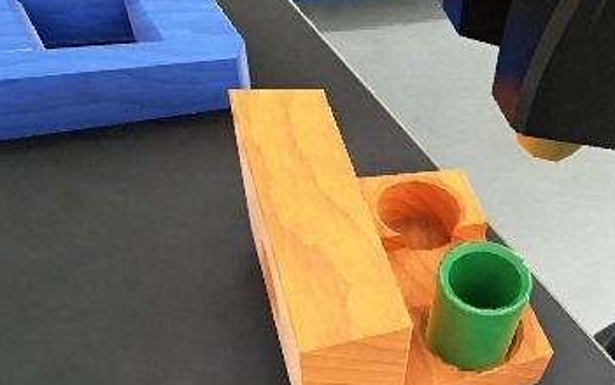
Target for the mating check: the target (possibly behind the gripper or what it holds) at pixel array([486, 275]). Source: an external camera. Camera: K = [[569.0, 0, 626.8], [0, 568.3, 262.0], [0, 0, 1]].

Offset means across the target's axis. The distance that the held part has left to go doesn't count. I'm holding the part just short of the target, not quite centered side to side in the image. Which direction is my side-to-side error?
Rightward.
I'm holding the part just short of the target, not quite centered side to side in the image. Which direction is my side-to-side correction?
Leftward.
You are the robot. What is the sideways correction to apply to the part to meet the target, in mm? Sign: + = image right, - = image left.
-2.6 mm
